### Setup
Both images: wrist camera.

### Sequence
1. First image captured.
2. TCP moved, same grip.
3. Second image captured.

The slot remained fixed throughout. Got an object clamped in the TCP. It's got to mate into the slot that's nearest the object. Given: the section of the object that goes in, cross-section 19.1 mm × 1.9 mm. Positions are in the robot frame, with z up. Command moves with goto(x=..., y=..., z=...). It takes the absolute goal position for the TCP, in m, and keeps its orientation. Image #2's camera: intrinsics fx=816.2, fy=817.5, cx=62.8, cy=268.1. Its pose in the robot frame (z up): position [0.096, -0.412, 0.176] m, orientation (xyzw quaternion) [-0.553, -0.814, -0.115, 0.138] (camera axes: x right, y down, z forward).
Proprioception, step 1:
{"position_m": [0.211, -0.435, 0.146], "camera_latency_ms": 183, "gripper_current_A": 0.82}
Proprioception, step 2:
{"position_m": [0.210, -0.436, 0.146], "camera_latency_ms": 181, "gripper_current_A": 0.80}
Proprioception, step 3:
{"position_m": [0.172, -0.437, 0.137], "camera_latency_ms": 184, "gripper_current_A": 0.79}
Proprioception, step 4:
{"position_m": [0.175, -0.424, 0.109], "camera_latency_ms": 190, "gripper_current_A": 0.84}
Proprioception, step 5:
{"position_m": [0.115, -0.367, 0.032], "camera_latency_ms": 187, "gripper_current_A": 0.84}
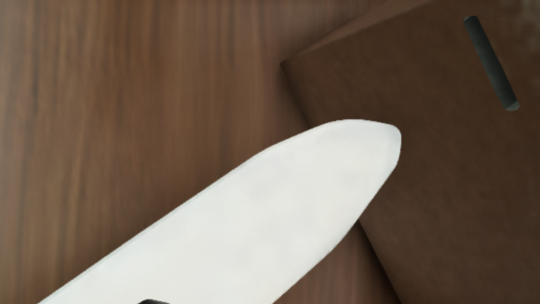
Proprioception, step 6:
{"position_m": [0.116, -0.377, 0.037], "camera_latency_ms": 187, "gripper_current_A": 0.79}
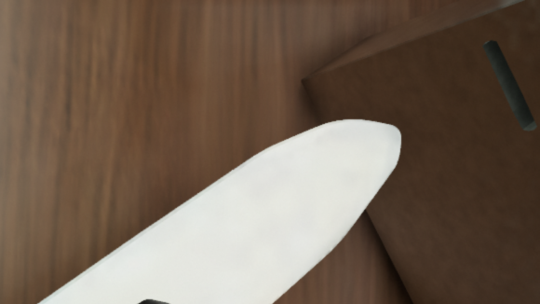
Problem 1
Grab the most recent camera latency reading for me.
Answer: 187 ms
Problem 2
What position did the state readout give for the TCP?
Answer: [0.116, -0.377, 0.037]
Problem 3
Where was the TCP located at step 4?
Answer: [0.175, -0.424, 0.109]
